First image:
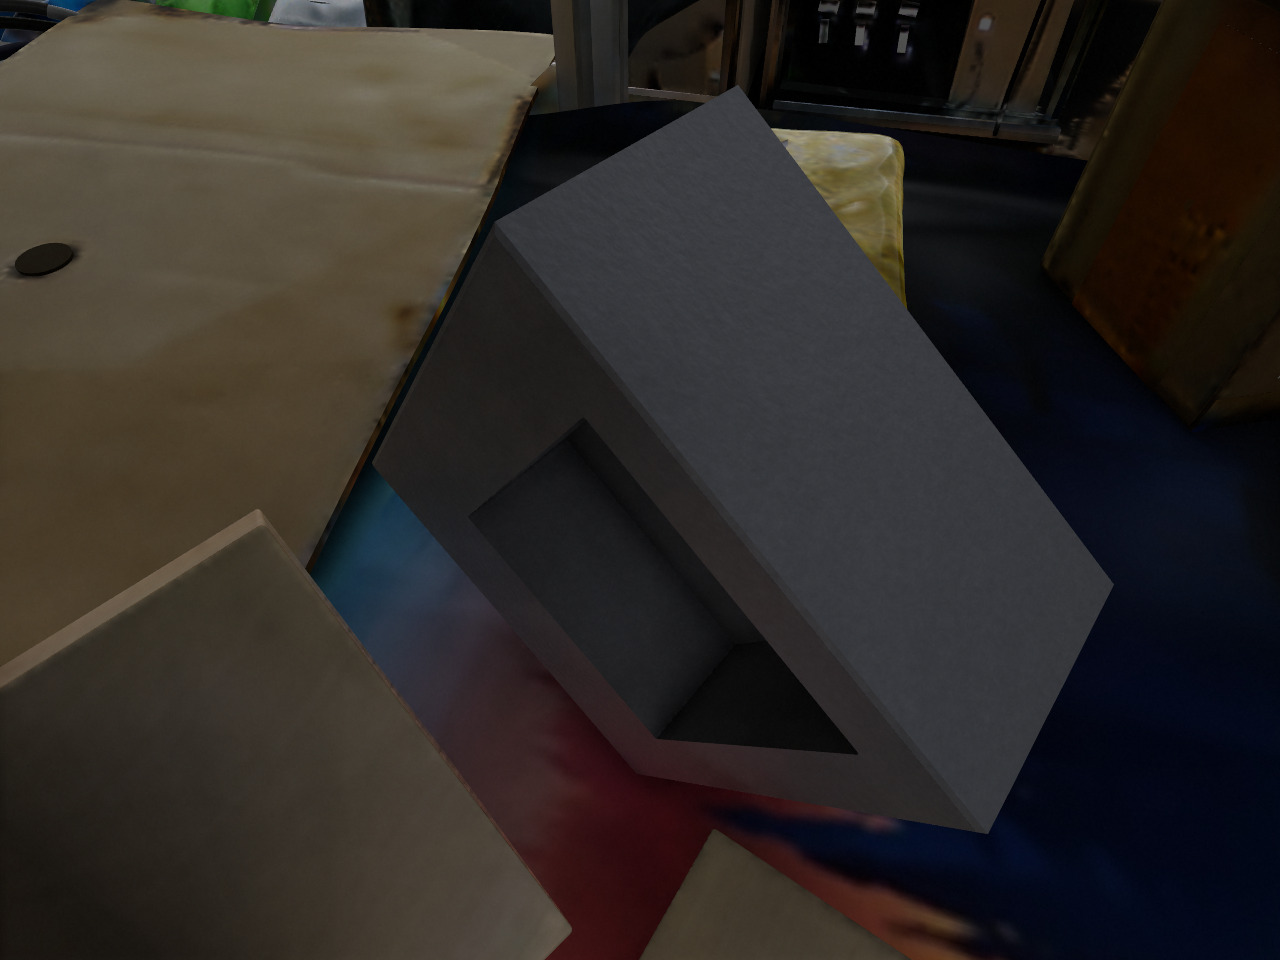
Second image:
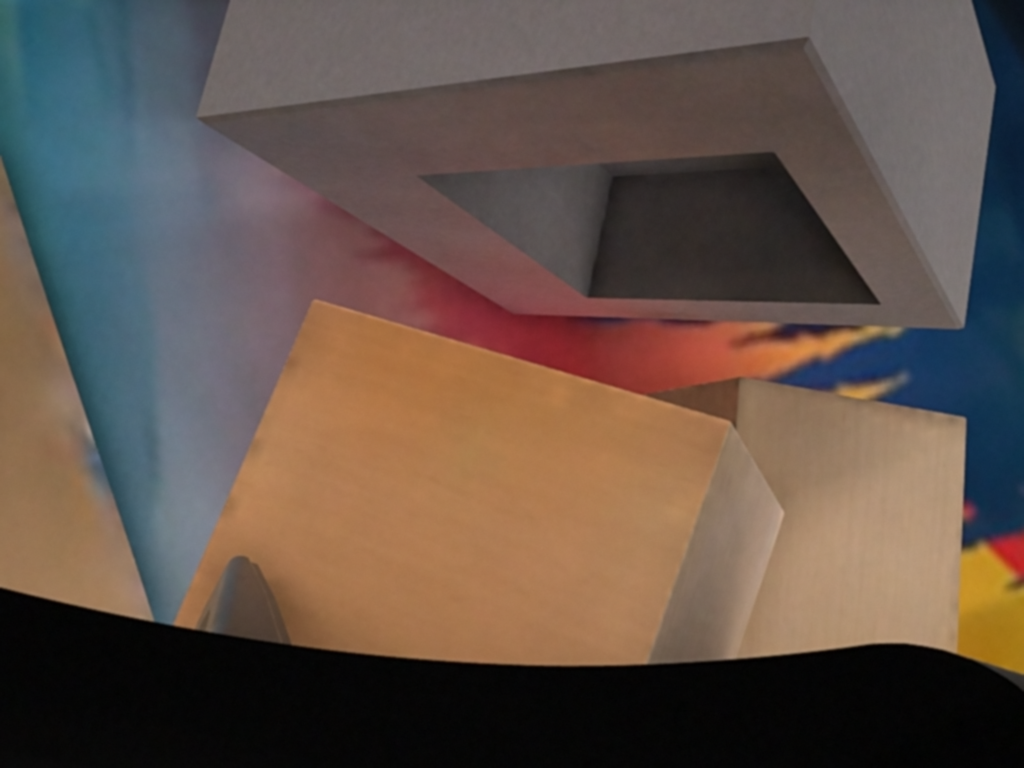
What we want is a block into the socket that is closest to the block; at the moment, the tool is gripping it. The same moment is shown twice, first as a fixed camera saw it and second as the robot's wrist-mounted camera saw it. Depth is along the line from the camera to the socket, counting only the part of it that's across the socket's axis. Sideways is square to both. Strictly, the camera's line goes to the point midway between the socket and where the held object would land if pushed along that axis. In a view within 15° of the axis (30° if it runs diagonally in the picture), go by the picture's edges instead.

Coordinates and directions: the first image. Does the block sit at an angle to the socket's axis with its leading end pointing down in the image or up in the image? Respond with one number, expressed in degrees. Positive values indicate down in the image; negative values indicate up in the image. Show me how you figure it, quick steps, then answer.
Leading end at (388, 681)
30 mm back along its center line: (184, 837)
If it were straight, that would be at (190, 857)
The difference has a component of 22.0 px up in the image
At about 8.02 px/mm, that's 22.0 / 8.02 = 2.7 mm
Its tail end leans asin(2.7 / 30) = 5° that way, so its leading end points down in the image
Answer: 5

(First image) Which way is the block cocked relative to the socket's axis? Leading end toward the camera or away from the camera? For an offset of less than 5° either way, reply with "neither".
Toward

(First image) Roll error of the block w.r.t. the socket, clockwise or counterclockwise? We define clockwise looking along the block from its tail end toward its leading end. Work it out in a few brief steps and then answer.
Across its leading end, its midline runs from (260, 513) to (500, 829)
Matched to the socket, that would run from (262, 515) to (510, 842)
So it's rolled about 12° clockwise
Answer: Clockwise

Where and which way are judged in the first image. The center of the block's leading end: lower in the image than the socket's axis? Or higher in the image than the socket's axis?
Higher
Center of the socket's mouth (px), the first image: (627, 614)
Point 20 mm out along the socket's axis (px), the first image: (544, 700)
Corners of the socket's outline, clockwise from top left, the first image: (467, 516), (583, 416), (859, 754), (655, 738)
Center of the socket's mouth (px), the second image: (657, 242)
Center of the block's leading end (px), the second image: (570, 414)
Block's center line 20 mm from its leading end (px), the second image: (522, 540)
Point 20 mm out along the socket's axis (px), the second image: (636, 353)
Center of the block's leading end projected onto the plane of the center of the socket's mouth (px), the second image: (614, 197)
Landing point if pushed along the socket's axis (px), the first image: (560, 529)
